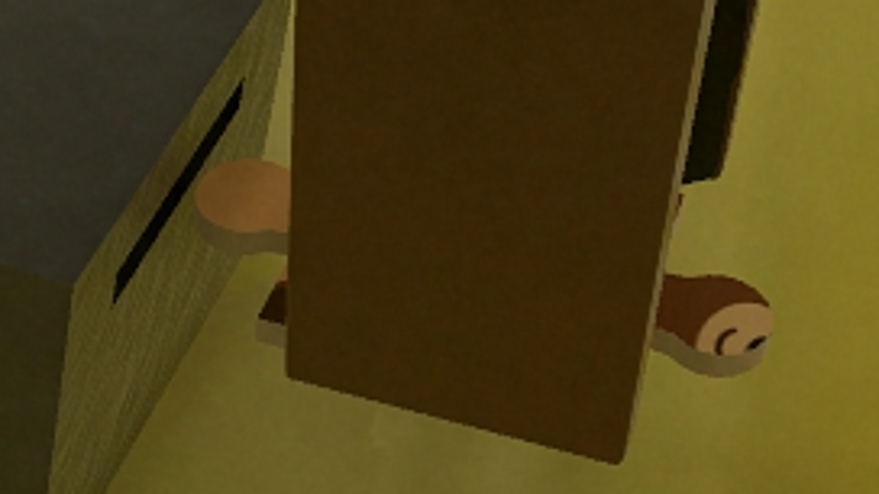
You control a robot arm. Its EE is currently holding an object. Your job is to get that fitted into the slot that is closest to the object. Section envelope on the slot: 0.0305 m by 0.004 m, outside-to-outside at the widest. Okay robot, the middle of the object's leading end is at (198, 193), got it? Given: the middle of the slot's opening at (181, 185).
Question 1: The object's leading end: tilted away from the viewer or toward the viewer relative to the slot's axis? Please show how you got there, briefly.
If it were straight, the object would be seen about 79° from end-on
It's seen about 75° from end-on
Its back end leans 79 - 75 = 4° toward the viewer, so its leading end points away from the viewer
Answer: away

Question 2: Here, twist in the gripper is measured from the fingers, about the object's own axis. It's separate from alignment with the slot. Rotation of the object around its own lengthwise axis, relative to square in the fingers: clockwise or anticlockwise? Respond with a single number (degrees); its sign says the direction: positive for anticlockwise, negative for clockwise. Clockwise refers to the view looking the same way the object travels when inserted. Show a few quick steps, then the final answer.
Across its leading end, its midline runs from (198, 204) to (198, 181)
Square in the fingers, that would run from (198, 204) to (199, 181)
So it's rolled about 1° anticlockwise
Answer: +1

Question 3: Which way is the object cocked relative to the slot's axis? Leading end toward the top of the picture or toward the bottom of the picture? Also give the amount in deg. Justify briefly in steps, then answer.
Leading end at (198, 193)
50 mm back along its center line: (769, 339)
If it were straight, that would be at (755, 383)
The difference has a component of 46.2 px toward the top of the picture
At about 12.04 px/mm, that's 46.2 / 12.04 = 3.8 mm
Its back end leans asin(3.8 / 50) = 4° that way, so its leading end points toward the bottom of the picture
Answer: 4° down
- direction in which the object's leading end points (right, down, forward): [-0.96, -0.24, 0.16]
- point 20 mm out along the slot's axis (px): (401, 260)
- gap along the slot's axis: 1.5 mm
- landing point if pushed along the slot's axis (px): (182, 187)
